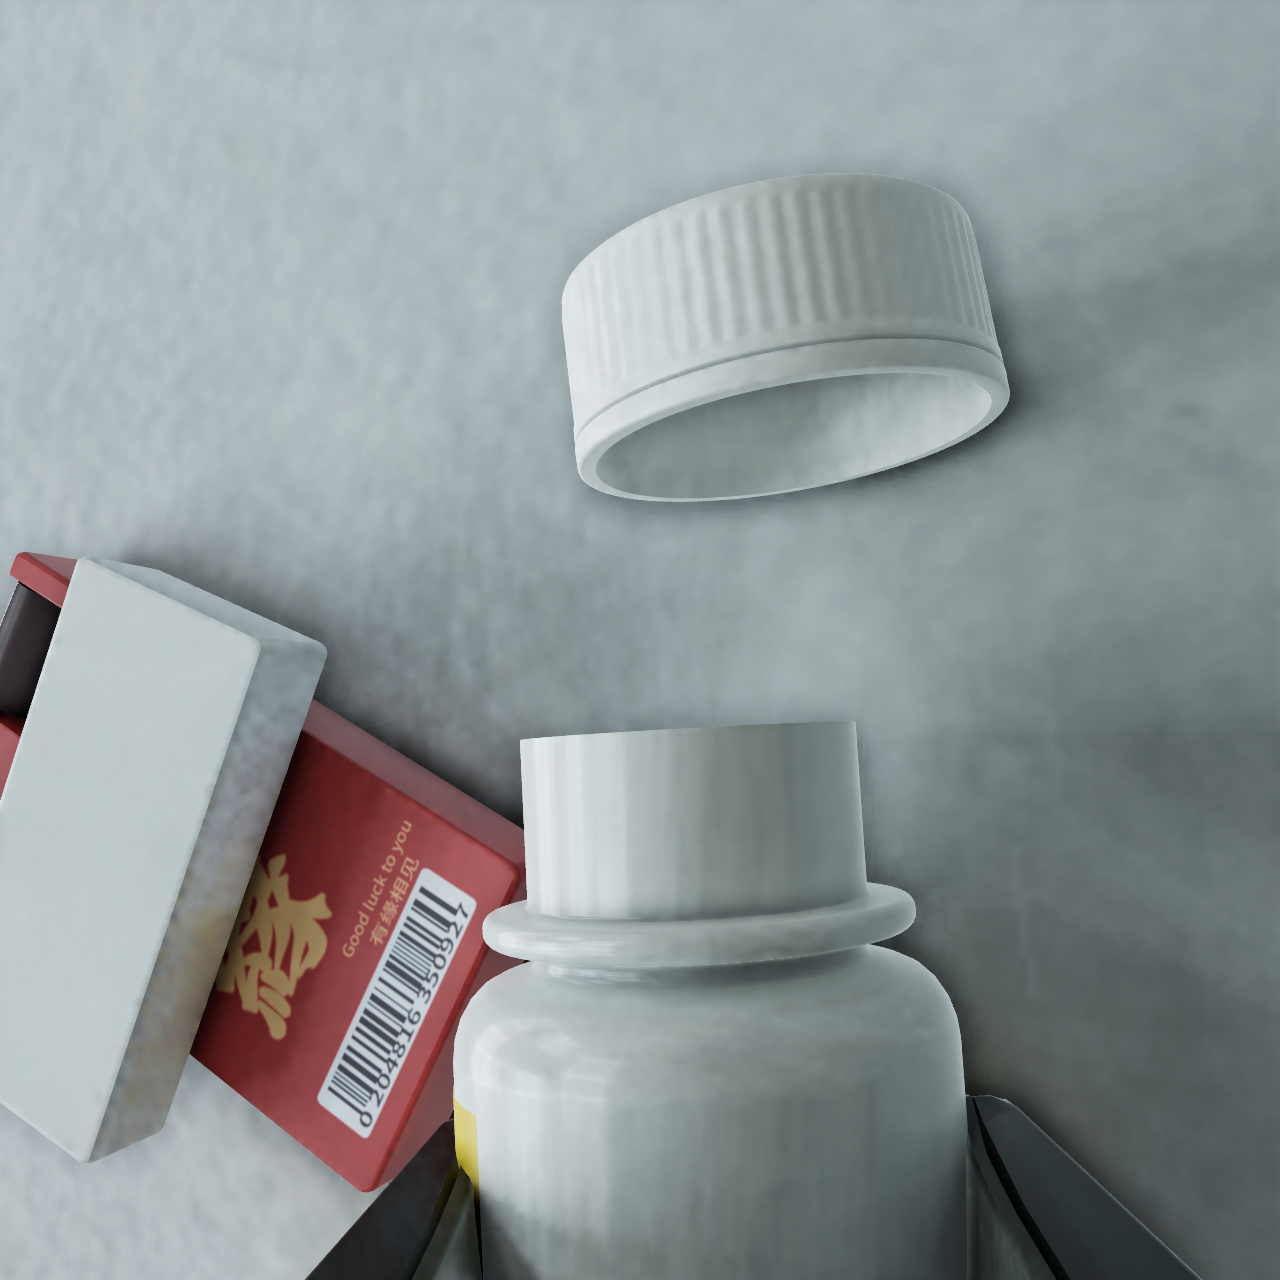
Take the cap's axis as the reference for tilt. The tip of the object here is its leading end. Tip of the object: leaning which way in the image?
Right

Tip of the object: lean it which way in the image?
Left

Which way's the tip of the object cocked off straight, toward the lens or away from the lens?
Toward

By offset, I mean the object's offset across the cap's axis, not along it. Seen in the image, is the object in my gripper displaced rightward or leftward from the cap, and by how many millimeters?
Leftward, 10.9 mm

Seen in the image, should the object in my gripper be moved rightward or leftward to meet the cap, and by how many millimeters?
Rightward, 10.9 mm

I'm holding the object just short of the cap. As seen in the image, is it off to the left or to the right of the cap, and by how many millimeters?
To the left, 10.9 mm
